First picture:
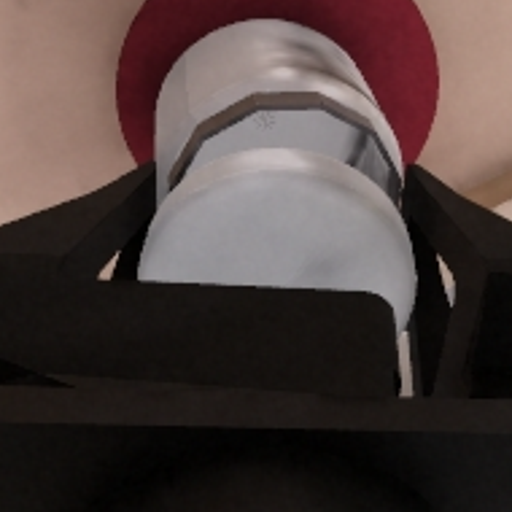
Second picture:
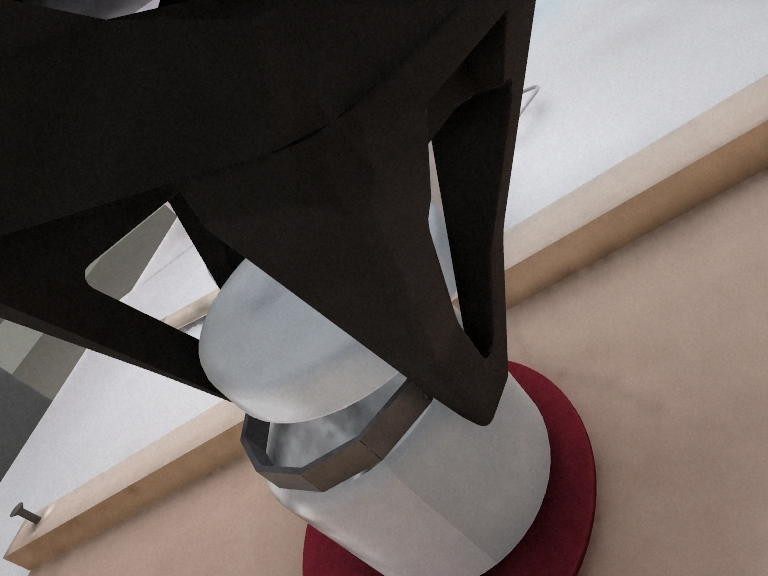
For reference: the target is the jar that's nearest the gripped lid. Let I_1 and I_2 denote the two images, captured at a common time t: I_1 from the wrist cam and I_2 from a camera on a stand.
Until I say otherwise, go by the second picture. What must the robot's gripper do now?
Swing the gripped lid's tail end 4° down in the image and 8° away from the camera, pivoting on its leading end. Move the gripped lid 10 mm down in the image and 4 mm towards the camera. Then guide it straight on.
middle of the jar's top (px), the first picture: (288, 212)
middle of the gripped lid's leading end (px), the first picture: (280, 268)
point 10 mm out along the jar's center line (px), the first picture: (294, 234)
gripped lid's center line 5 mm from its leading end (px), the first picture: (279, 280)
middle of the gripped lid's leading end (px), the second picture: (336, 304)
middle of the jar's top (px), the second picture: (331, 362)
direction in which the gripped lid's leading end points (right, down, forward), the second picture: [0.48, 0.67, 0.57]
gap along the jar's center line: 8 mm
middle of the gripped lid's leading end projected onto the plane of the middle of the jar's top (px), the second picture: (356, 325)
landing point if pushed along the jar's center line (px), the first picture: (276, 250)

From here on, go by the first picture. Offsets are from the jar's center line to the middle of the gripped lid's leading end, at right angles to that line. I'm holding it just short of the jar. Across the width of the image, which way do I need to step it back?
To the right.

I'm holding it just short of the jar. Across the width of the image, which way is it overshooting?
To the left.
